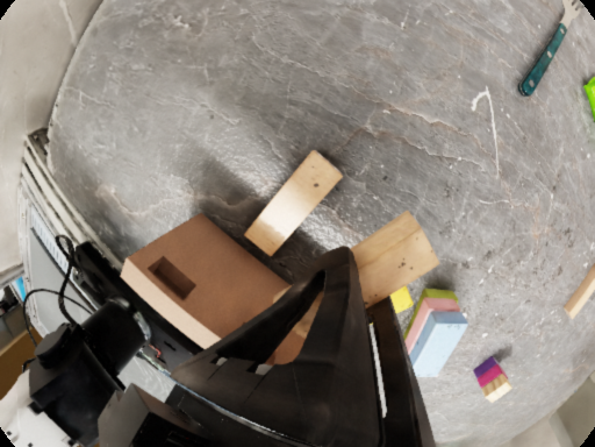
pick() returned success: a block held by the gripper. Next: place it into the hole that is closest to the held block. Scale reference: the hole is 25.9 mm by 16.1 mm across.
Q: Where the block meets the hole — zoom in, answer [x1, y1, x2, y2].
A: [140, 100, 430, 390]
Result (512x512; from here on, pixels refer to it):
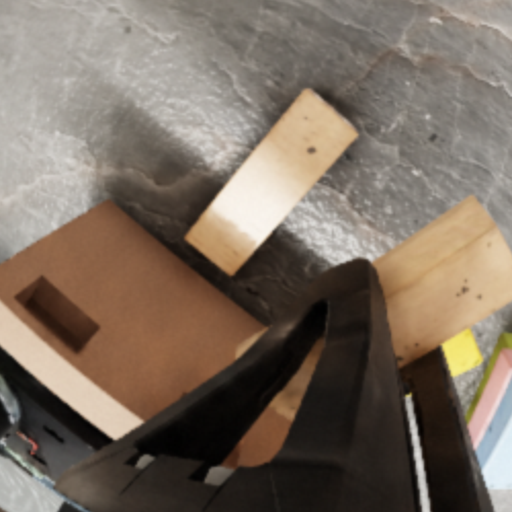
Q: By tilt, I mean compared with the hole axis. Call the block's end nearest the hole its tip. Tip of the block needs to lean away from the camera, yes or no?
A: Yes
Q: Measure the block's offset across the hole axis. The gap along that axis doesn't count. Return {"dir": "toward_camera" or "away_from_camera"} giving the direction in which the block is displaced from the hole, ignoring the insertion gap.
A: {"dir": "away_from_camera"}
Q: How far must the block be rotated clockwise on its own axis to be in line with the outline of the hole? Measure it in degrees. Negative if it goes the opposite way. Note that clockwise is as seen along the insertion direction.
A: 16
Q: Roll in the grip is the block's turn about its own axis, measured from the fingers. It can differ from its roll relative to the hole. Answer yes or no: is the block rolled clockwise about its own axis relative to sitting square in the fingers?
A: No
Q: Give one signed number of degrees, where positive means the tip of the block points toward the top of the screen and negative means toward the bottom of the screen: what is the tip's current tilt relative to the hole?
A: 12
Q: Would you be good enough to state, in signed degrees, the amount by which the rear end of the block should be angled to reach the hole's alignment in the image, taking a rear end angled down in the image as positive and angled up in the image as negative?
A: -12°
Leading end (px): (264, 384)
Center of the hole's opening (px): (208, 429)
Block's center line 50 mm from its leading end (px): (417, 298)
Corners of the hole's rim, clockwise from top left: (183, 391), (245, 433), (235, 469), (167, 424)
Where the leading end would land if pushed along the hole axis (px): (212, 428)
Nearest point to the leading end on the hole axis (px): (261, 386)
